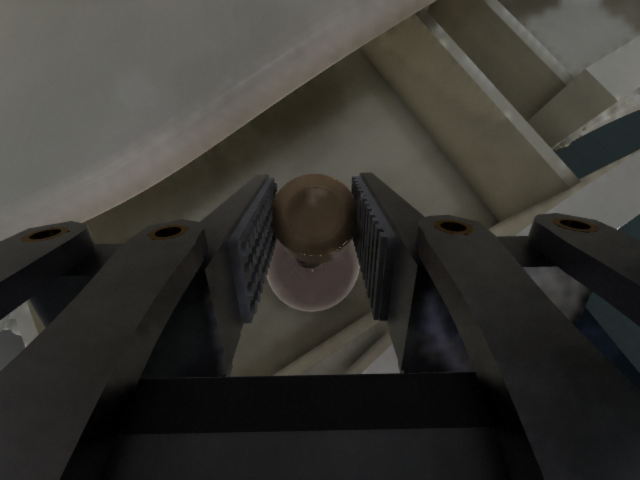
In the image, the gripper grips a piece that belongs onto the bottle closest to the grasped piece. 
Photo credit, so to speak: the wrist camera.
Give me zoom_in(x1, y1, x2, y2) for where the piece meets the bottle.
zoom_in(230, 150, 390, 310)
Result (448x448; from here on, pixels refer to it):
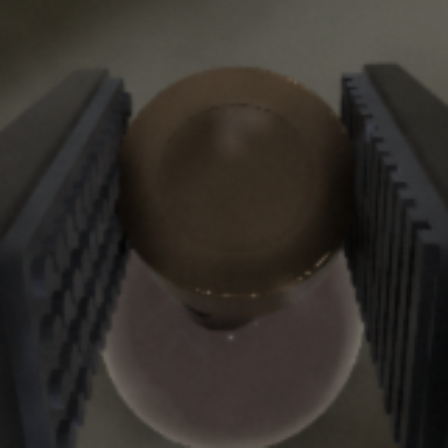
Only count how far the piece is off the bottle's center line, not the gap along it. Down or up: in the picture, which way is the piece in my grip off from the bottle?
down
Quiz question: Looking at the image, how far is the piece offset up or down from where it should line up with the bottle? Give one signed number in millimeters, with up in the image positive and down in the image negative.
-5.9 mm
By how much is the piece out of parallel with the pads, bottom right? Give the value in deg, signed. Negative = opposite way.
0
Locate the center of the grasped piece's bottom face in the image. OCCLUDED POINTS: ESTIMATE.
[238, 212]
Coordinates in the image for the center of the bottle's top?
[215, 263]
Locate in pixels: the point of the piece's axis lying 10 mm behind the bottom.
[237, 189]
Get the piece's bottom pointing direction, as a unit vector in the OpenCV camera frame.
[0.00, 0.24, 0.97]
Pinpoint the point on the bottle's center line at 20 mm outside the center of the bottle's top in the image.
[208, 240]
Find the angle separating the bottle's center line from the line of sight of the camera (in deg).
13°
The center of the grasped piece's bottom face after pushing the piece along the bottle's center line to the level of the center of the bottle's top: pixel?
[249, 290]
